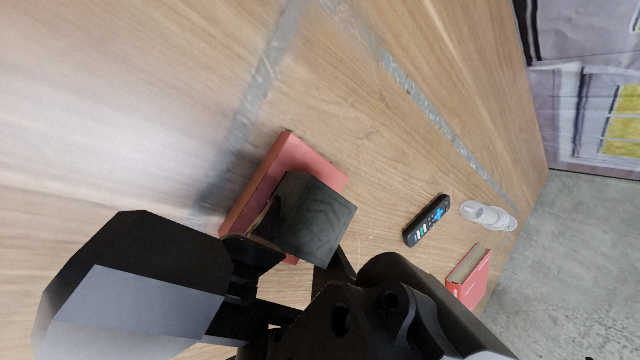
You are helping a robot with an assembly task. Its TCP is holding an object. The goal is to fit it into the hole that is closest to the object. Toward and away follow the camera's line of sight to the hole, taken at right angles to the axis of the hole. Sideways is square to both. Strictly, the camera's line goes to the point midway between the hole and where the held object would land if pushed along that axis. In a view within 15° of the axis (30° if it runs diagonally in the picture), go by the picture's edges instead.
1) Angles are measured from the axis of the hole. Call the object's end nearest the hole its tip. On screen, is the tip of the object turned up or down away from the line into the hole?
down
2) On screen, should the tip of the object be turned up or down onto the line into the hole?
up
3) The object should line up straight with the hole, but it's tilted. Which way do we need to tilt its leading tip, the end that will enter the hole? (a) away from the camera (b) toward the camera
b
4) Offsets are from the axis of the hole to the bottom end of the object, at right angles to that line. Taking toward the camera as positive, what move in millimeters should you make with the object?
-3.9 mm
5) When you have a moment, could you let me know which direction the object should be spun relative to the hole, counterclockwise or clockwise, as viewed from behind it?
Counterclockwise
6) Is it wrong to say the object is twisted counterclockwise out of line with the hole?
Yes
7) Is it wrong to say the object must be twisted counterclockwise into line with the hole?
No
